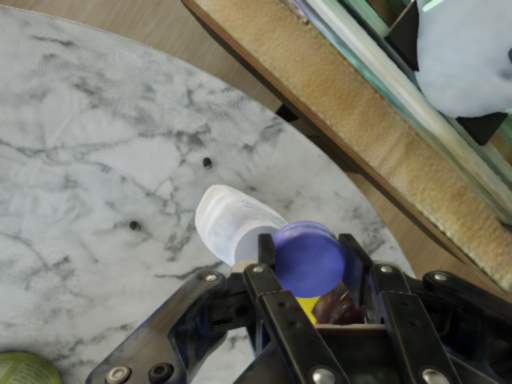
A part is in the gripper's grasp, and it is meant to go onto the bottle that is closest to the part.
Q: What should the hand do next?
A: Swing the part's back end 11° right and 15° up in the image, pivoting on its leading end. Move the part 18.7 mm left and 5.1 mm down in the image. Then slide it straight on.
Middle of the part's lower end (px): (303, 252)
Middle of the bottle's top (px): (264, 255)
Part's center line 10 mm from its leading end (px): (306, 263)
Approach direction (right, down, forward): [-0.22, -0.12, 0.97]
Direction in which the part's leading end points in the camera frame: [-0.01, -0.38, 0.93]
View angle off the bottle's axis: 23°
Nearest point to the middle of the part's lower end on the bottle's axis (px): (270, 264)
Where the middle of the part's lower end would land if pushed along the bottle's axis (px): (294, 244)
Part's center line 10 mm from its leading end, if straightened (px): (310, 258)
